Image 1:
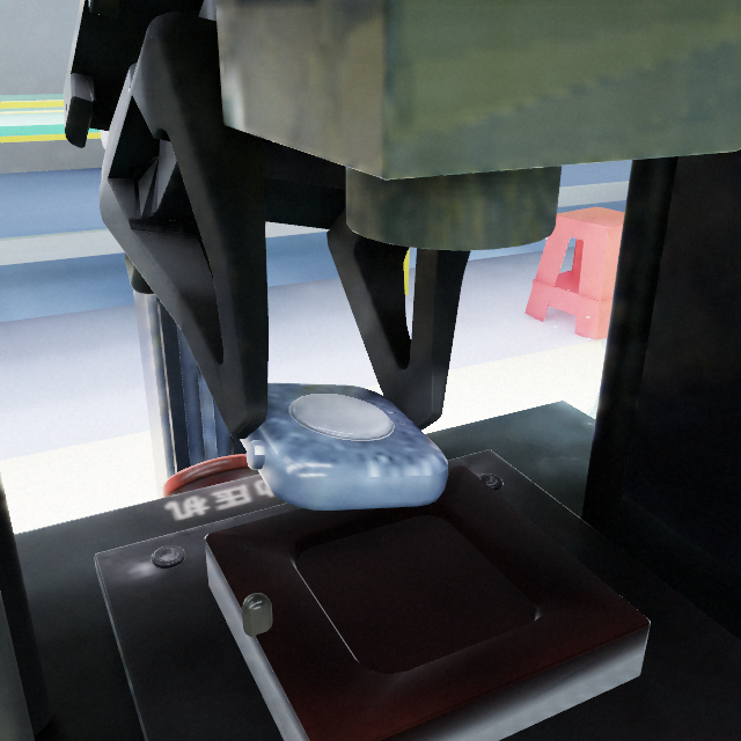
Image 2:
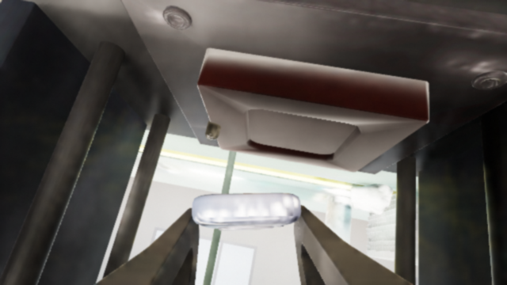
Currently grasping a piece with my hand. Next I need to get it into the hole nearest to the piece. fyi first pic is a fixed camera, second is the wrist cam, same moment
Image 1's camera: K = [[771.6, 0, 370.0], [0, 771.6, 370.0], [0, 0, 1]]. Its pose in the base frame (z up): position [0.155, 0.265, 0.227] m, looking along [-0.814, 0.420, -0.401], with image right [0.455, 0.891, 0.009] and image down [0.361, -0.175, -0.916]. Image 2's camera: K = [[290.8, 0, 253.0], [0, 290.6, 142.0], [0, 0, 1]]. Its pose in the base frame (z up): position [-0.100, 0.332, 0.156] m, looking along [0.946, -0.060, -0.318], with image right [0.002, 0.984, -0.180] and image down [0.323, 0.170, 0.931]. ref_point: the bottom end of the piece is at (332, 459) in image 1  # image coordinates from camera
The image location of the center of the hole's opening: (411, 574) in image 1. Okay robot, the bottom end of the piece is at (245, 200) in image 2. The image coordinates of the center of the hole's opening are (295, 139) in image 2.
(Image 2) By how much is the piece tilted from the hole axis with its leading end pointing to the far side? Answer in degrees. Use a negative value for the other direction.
-1

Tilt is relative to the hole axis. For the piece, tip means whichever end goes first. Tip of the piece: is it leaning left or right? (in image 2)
Left.

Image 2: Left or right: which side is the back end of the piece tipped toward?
Right

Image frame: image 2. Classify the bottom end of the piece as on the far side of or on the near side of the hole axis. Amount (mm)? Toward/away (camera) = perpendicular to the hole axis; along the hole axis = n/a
near side, 7.2 mm

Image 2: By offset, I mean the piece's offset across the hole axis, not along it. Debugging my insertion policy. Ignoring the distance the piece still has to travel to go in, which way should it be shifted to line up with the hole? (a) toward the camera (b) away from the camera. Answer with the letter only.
b
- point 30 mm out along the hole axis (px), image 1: (415, 465)
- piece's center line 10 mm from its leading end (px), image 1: (341, 418)
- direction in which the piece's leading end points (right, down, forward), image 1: [-0.20, 0.93, 0.32]
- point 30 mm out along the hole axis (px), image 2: (286, 204)
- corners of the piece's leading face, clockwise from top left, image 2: (189, 193), (304, 191), (284, 205), (204, 206)
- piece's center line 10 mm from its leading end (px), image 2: (246, 225)
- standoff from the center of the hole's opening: 32.3 mm
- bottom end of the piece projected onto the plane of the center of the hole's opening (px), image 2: (259, 127)
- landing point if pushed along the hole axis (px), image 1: (334, 578)

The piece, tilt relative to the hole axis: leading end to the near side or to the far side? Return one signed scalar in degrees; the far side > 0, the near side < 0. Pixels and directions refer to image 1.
-5

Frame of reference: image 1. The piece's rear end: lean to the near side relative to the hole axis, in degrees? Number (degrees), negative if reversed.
-5
